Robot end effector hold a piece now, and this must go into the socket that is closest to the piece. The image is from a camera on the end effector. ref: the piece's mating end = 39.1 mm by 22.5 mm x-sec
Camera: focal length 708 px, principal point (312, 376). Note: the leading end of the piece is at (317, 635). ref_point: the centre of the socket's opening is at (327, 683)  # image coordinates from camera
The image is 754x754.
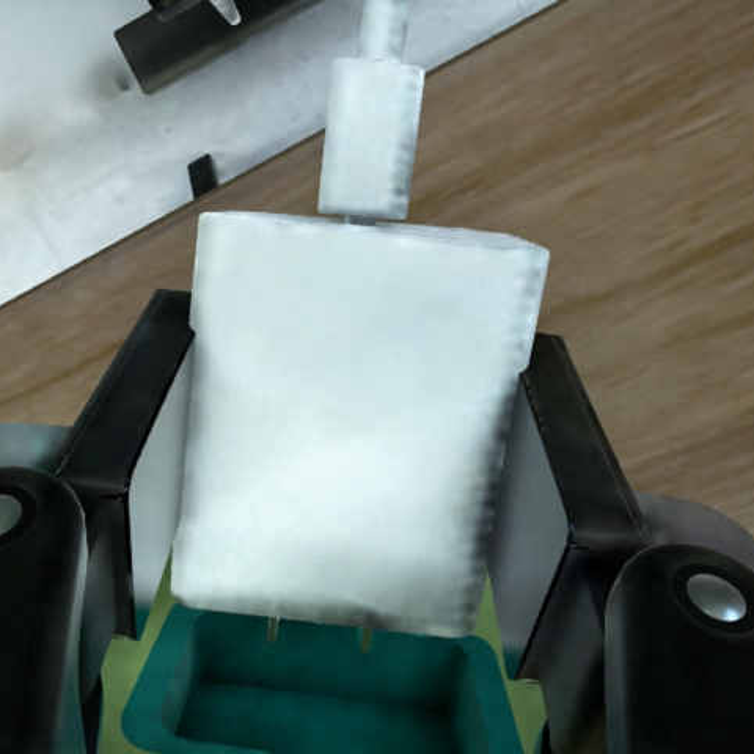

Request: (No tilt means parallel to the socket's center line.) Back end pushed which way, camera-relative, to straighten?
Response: Toward the camera.
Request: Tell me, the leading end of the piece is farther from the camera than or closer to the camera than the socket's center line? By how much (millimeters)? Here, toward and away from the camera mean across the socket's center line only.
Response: farther, 2 mm
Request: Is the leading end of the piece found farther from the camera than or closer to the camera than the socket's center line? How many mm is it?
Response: farther, 2 mm
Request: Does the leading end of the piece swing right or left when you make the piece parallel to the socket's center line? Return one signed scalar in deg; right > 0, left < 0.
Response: -1
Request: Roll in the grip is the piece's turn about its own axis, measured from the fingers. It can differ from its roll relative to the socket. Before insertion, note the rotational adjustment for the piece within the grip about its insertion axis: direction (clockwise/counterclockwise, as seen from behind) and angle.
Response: Clockwise, 2°
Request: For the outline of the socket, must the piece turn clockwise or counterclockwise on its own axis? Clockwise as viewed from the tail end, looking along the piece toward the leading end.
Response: clockwise
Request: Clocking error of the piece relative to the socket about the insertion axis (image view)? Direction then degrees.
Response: CCW 2 deg
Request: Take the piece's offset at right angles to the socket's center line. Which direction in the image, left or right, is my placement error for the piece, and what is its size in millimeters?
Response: Left, 2 mm
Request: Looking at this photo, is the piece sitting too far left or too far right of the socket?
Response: It's sitting too far left.
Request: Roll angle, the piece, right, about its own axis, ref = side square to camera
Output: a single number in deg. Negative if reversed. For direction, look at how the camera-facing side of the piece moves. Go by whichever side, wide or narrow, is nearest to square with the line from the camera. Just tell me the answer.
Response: 4
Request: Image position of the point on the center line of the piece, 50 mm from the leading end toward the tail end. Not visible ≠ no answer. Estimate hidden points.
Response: (362, 277)
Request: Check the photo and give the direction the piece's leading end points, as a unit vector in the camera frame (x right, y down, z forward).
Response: [-0.11, 0.97, 0.24]
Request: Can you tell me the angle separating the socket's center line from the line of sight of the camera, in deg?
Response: 49°
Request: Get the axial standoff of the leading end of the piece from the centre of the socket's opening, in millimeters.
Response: 6 mm
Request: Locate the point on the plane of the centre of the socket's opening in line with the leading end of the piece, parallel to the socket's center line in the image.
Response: (312, 673)
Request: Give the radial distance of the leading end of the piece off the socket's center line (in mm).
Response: 3 mm
